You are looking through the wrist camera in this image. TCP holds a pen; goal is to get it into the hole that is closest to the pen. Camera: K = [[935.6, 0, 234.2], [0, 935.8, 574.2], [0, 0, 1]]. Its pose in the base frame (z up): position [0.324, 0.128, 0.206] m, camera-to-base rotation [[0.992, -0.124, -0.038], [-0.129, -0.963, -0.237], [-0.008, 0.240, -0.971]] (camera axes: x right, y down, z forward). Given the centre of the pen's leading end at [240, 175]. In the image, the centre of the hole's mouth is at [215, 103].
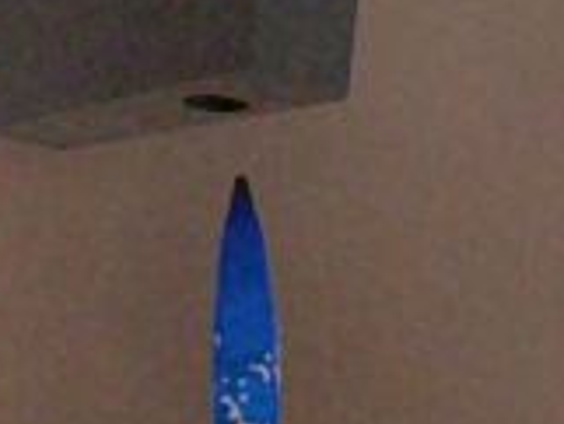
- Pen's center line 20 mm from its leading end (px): [243, 312]
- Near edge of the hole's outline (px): [215, 95]
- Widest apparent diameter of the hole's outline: 67 px
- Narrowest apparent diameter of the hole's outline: 16 px
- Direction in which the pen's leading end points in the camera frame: [-0.02, -0.97, -0.25]
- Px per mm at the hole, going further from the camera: 1.6
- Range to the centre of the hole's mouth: 15.8 cm
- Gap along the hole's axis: 9.9 mm
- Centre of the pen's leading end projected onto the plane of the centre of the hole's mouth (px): [245, 103]

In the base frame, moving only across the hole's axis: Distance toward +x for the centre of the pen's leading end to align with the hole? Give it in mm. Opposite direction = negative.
-4.5

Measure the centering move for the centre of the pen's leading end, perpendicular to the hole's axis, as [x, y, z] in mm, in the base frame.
[-4.5, 0.9, -1.5]

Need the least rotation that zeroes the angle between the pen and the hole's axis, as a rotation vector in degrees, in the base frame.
[-1, 0, -5]

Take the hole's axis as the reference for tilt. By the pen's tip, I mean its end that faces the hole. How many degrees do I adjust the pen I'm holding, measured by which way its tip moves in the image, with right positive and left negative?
5°
